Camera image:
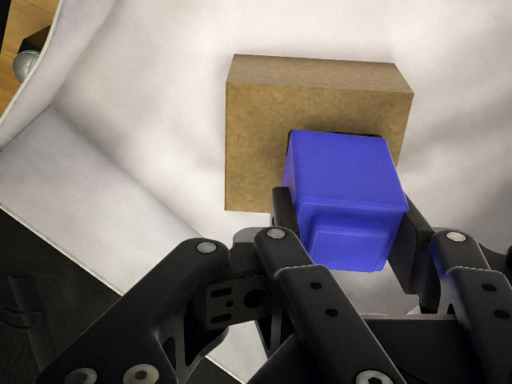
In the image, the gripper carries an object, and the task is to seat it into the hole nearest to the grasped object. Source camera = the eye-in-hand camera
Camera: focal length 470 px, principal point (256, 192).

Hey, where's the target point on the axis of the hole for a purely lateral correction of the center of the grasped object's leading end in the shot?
(331, 174)

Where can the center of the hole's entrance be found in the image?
(330, 168)

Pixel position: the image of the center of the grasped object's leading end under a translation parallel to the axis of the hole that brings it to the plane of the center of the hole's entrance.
(329, 159)

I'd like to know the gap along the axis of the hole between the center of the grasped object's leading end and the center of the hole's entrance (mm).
5 mm

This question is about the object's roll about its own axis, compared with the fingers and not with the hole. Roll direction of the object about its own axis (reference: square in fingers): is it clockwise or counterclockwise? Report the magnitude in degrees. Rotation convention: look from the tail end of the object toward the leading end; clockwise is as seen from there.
Clockwise, 4 deg

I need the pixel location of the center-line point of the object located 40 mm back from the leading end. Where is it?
(343, 240)

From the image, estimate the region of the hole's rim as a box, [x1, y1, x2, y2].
[282, 129, 383, 204]

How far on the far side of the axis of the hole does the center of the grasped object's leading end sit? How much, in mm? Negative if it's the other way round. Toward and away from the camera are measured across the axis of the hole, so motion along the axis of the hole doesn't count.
-4

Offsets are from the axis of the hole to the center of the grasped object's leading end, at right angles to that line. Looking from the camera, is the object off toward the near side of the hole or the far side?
Near side

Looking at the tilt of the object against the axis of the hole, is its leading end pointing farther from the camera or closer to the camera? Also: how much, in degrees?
Closer, 9 deg

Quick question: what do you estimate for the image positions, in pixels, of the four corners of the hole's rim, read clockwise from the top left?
(288, 129), (383, 134), (368, 204), (282, 199)

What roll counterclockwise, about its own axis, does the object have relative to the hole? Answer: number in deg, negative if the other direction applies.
-4

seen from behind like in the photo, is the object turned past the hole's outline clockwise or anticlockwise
clockwise

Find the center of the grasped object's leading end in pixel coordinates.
(330, 165)
